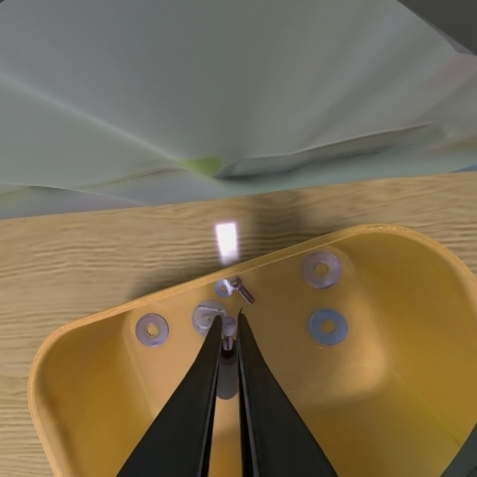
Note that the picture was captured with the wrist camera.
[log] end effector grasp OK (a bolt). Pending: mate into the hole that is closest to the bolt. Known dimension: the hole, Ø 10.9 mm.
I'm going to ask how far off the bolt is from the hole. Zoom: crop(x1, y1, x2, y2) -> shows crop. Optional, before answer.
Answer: crop(180, 290, 280, 390)
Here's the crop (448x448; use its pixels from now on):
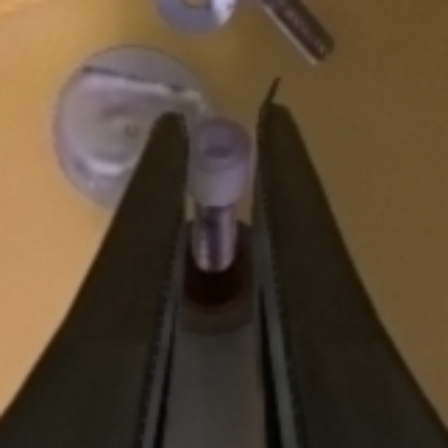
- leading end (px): (213, 252)
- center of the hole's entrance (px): (212, 270)
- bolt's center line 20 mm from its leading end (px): (217, 155)
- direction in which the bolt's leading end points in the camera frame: [-0.05, 0.93, 0.36]
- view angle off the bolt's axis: 33.4 degrees
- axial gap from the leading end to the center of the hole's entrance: 3 mm
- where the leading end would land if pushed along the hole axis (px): (213, 270)

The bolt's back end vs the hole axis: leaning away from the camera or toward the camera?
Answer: toward
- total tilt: 7.6 degrees
